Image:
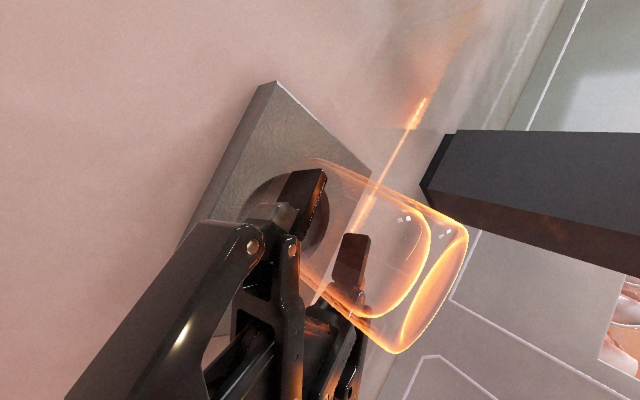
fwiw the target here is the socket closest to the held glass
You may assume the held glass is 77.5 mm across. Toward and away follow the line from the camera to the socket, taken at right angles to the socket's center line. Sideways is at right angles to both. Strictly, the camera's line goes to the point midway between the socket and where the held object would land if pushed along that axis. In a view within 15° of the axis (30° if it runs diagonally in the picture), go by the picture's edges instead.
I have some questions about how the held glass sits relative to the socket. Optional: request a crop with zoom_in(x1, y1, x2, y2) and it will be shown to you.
zoom_in(140, 30, 500, 390)
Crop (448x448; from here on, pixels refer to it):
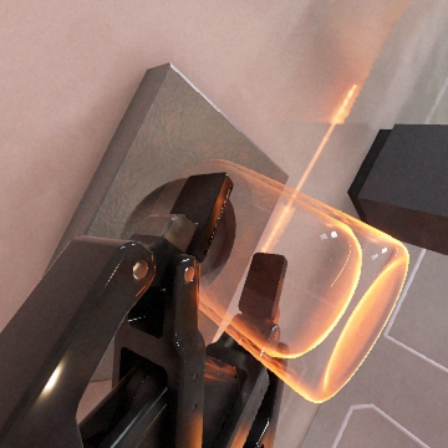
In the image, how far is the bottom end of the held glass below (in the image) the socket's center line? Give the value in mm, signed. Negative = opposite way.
-17.4
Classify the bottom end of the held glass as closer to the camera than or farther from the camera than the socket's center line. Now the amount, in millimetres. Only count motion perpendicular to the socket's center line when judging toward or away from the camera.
farther, 4.0 mm
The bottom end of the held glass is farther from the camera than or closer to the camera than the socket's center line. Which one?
farther
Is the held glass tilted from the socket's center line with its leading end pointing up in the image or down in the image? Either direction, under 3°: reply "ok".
up
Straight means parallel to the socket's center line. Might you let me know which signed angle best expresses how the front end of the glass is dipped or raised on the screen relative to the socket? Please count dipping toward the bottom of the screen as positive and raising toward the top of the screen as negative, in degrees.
-4°
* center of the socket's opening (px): (186, 244)
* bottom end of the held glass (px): (208, 223)
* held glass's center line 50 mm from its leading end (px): (271, 264)
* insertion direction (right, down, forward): [-0.64, -0.27, 0.72]
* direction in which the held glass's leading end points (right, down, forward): [-0.62, -0.34, 0.71]
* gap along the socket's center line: 3.3 mm
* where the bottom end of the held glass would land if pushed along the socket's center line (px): (205, 222)
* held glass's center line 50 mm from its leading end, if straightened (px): (273, 256)
